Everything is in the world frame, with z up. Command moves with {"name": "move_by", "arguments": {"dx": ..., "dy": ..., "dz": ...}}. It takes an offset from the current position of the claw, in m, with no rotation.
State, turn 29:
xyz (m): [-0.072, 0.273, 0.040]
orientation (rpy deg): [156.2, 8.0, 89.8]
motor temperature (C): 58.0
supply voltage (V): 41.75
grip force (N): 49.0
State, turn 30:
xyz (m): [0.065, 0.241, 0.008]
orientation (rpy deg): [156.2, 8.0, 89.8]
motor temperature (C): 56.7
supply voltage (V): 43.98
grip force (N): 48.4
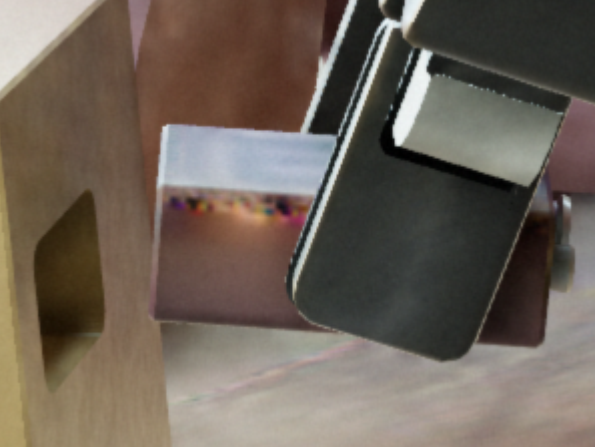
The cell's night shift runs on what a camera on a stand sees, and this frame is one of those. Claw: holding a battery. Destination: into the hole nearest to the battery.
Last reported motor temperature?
56.7 C

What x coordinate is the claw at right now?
0.065

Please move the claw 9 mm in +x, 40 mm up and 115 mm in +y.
{"name": "move_by", "arguments": {"dx": 0.009, "dy": 0.115, "dz": 0.040}}
